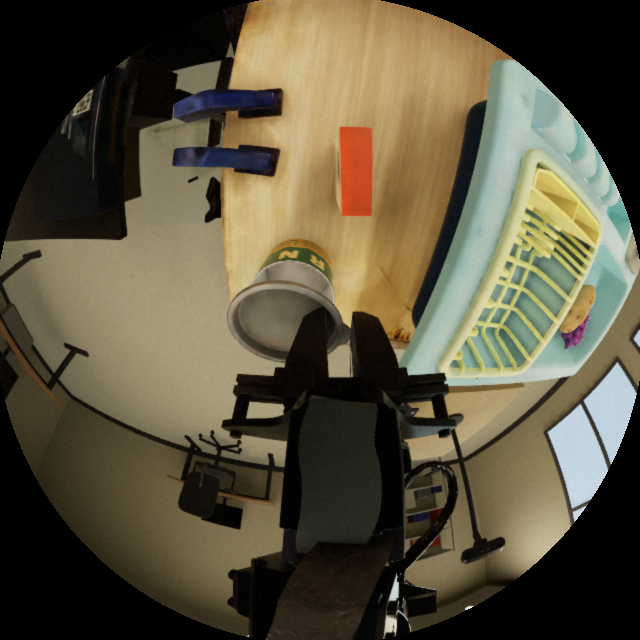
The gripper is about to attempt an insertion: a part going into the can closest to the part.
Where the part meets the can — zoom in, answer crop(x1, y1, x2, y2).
crop(180, 190, 370, 380)
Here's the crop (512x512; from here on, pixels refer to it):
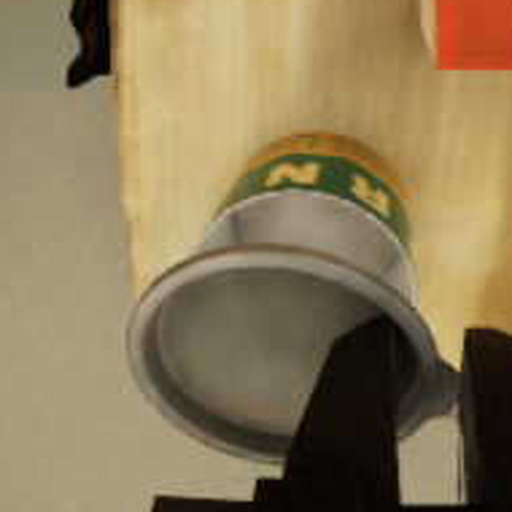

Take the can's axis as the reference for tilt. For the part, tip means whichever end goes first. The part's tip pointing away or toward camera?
toward

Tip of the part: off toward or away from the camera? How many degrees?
Toward, 8°

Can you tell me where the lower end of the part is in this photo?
(285, 351)

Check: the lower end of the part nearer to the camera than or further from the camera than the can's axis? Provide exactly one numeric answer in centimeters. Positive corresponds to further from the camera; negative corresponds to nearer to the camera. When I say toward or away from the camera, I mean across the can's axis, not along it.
-1.05

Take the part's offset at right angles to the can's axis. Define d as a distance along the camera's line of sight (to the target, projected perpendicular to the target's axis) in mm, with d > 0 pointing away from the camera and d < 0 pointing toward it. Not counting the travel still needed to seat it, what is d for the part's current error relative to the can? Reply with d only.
-10.5

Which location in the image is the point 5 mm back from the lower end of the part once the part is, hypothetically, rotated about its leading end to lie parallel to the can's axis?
(281, 366)

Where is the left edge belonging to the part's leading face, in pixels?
(155, 324)

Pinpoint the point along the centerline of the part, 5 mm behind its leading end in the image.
(281, 368)

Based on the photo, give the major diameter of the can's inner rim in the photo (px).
219 px

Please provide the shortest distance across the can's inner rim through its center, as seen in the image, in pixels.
183 px

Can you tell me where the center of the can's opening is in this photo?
(300, 296)

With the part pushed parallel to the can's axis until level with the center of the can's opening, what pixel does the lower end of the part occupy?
(305, 264)

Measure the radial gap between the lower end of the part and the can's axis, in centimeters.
1.05 cm
